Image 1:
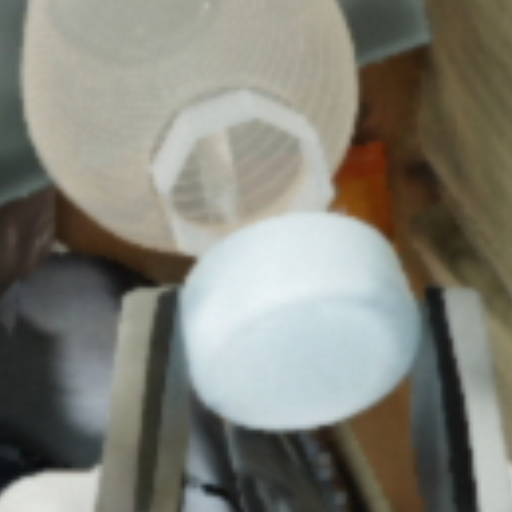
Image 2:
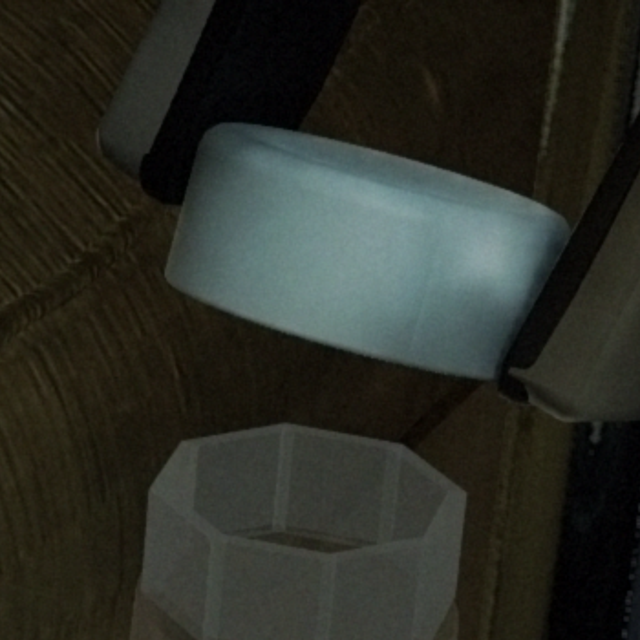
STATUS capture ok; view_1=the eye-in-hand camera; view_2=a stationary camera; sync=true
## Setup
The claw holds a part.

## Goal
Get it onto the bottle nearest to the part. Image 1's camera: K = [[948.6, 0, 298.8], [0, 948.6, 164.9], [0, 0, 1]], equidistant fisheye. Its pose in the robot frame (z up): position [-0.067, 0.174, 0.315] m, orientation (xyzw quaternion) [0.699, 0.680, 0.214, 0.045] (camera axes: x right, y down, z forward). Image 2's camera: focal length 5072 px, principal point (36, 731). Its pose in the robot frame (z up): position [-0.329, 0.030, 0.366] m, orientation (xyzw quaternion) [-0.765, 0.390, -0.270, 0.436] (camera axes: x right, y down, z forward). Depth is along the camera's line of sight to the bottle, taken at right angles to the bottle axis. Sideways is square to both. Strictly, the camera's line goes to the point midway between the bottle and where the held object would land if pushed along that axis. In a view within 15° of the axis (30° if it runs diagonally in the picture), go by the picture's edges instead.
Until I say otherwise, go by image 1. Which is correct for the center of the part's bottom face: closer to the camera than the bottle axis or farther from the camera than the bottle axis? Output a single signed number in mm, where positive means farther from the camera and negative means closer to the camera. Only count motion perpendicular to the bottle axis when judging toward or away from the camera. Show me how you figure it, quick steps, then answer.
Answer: Image 1: leading end at (290, 292), bottle at (248, 194)
Image 2: leading end at (348, 329), bottle at (309, 489)
Let g be the gap along the axis, d the offset away from image 1's camera, and s the offset to the right in image 1
s ≈ -0.8 mm
In image 1 it looks 14.3 mm out along the axis: 0.43 g + 0.9 d + 0.01 s = 14.3
In image 2 it looks 12.7 mm out along the axis: 0.9 g + 0.43 d + 0.03 s = 12.7
Solving: g = 8.5 mm, d = 11.8 mm
Answer: 11.8
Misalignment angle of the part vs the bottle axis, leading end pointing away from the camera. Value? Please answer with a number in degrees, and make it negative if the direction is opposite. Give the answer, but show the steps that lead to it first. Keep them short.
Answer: If it were straight, the part would be seen about 32° from end-on
It's seen about 49° from end-on
Its rear end leans 49 - 32 = 17° farther from the camera, so its leading end points closer to the camera
Answer: -17
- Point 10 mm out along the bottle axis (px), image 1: (263, 224)
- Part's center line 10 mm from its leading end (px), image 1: (307, 350)
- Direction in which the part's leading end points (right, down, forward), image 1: [-0.22, -0.64, 0.74]
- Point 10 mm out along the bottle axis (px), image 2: (322, 370)
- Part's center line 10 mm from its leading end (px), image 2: (381, 205)
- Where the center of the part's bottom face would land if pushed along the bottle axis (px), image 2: (337, 428)
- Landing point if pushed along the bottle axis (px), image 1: (276, 264)
